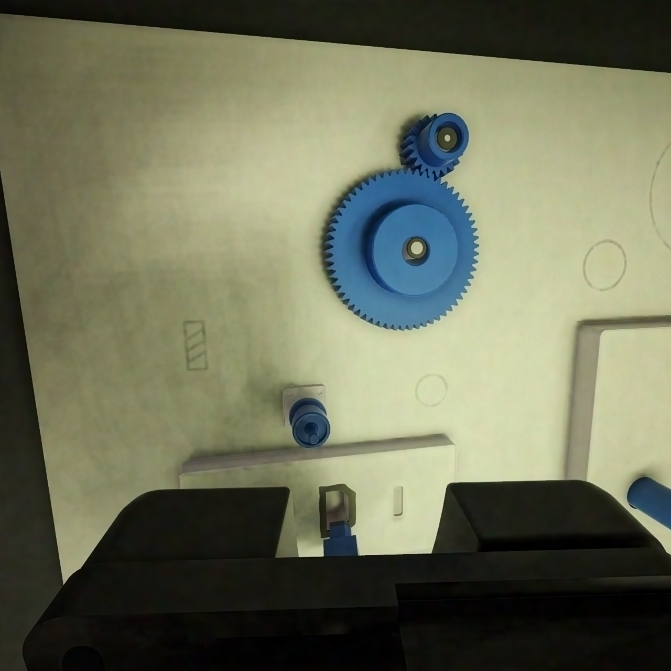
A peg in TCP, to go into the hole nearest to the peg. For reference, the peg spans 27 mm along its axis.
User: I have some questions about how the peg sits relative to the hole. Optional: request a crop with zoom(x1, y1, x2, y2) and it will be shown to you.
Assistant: zoom(270, 490, 380, 600)
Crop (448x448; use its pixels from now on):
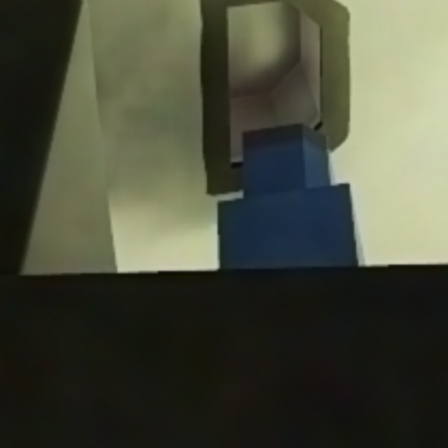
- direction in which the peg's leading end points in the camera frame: [-0.03, -0.29, 0.96]
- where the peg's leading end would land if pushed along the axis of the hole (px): (278,132)
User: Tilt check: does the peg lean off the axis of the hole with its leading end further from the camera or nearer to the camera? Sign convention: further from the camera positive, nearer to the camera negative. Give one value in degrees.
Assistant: -5
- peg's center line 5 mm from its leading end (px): (299,233)
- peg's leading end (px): (296,191)
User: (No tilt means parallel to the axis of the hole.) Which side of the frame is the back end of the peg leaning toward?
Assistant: Left
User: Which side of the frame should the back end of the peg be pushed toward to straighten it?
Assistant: Right
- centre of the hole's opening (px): (276,83)
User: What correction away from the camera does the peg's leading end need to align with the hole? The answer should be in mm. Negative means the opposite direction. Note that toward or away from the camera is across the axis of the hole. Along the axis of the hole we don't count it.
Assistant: -6
